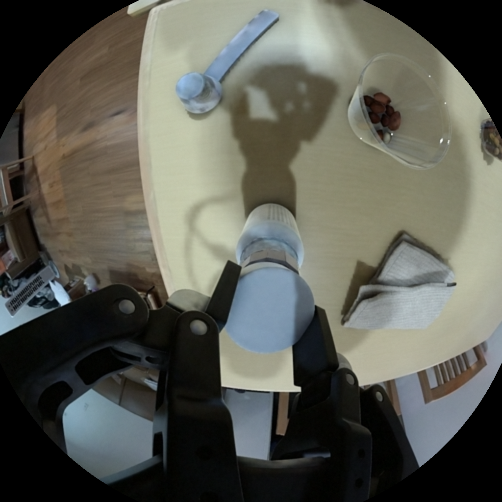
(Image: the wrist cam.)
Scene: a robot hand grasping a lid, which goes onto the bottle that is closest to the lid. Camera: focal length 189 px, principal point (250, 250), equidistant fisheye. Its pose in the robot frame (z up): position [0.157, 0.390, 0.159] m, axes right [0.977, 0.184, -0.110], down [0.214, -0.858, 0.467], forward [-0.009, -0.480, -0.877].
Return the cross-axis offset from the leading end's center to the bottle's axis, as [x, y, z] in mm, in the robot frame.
[1.4, 2.7, 0.0]
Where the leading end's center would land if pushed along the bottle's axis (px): (265, 289)
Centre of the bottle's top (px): (269, 286)
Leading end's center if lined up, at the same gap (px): (268, 299)

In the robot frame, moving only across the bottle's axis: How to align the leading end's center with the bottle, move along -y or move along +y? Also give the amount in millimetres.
2.7 mm +y

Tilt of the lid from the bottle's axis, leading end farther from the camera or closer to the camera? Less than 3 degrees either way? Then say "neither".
Farther

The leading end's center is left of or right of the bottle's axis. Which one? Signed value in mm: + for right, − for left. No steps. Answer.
-1.8

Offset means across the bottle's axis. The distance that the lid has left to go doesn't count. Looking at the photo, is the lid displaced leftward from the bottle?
Yes
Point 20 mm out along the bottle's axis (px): (267, 311)

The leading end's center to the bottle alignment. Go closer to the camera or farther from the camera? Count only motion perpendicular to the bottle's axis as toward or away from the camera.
Closer

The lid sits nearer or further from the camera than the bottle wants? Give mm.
Further, 2.4 mm.
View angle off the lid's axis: 21 degrees
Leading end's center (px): (264, 302)
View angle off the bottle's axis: 39 degrees
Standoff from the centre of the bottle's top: 11.3 mm
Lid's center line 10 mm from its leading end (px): (267, 309)
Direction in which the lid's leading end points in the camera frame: [-0.09, -0.06, 0.99]
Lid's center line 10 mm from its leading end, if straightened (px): (263, 316)
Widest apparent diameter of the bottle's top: 66 px
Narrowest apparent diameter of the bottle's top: 51 px
